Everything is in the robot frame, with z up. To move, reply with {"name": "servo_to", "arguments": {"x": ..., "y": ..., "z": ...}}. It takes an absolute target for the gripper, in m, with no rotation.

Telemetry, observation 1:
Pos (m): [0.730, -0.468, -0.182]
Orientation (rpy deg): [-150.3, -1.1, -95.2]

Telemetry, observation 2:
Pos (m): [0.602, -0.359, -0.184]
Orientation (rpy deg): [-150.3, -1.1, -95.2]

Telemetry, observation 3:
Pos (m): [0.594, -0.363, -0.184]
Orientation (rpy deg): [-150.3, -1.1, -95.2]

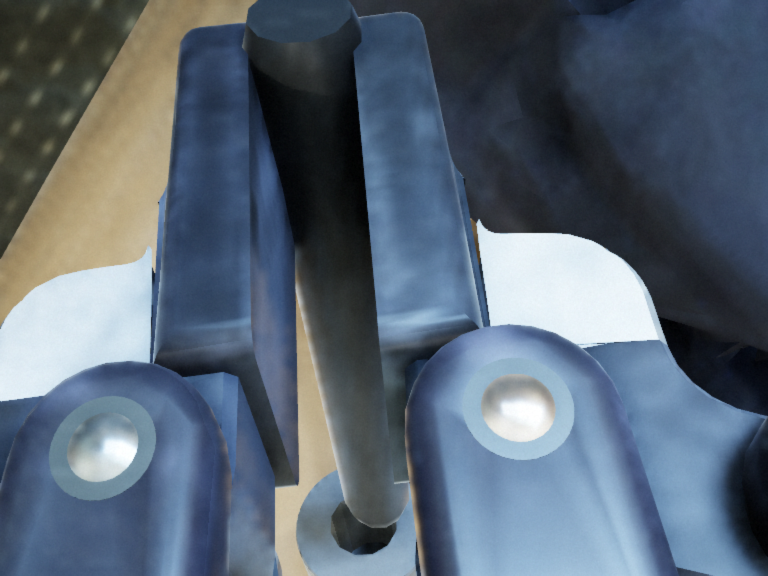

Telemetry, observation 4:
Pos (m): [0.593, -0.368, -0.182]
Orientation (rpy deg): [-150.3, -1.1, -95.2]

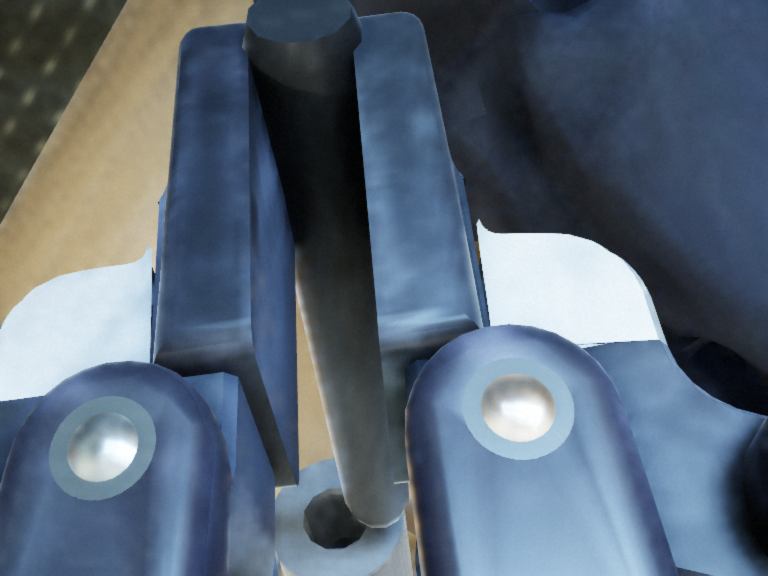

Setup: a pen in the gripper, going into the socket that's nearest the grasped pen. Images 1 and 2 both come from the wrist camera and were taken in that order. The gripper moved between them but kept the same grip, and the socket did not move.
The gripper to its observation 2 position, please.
{"name": "servo_to", "arguments": {"x": 0.602, "y": -0.359, "z": -0.184}}
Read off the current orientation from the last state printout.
[-150.3, -1.1, -95.2]
